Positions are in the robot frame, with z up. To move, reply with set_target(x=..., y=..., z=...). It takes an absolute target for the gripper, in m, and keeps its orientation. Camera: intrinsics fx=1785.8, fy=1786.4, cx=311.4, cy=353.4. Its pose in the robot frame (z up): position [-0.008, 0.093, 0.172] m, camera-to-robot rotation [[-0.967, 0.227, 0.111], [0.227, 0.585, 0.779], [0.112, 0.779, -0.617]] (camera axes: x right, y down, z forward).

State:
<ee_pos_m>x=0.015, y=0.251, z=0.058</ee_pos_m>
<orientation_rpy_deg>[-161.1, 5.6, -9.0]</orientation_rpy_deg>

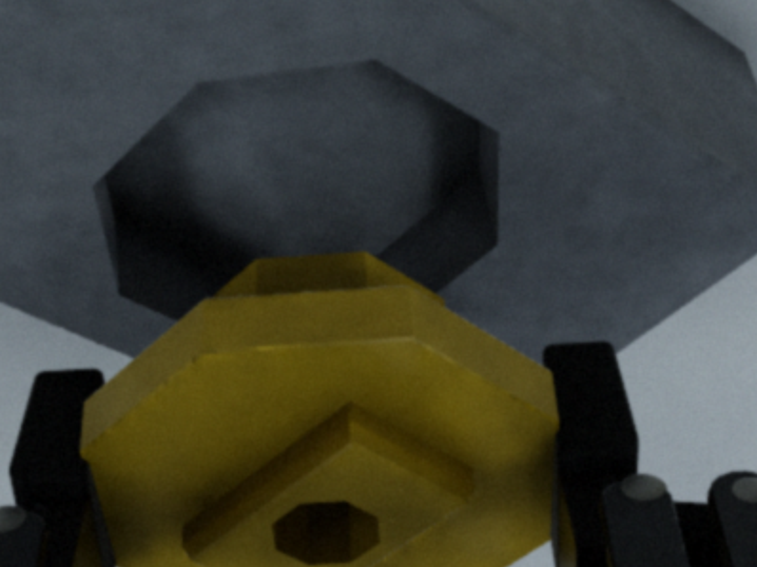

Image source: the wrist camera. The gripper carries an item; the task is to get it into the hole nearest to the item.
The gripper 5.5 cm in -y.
set_target(x=0.015, y=0.196, z=0.058)
